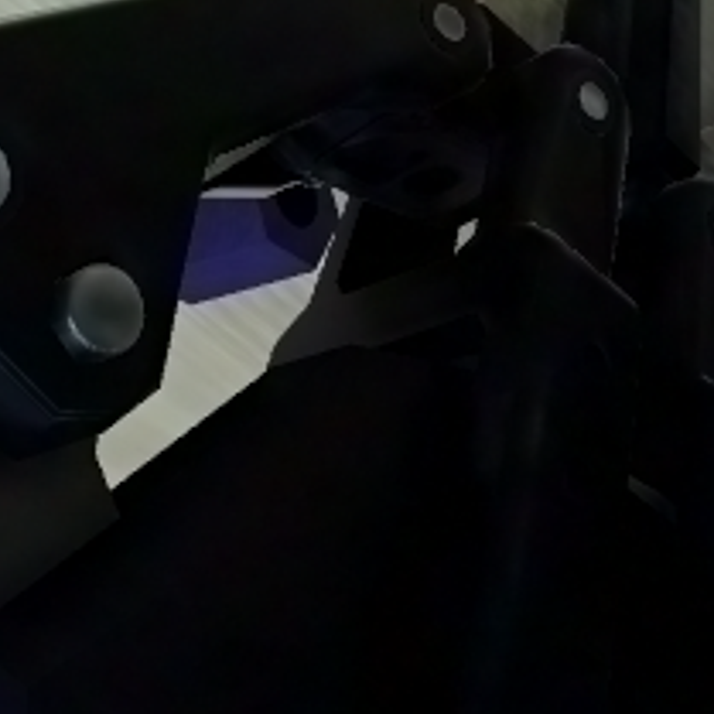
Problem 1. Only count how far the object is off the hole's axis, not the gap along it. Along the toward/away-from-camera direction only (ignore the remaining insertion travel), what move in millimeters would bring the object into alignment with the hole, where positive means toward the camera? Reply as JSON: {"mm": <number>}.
{"mm": -2.5}
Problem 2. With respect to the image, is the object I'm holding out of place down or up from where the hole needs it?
up
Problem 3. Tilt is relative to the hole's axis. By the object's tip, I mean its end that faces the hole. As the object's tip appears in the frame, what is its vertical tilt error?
Tip tilted down
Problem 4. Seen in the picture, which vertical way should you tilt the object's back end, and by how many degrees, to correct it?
Down, 14°
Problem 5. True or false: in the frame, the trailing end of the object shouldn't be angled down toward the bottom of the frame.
False
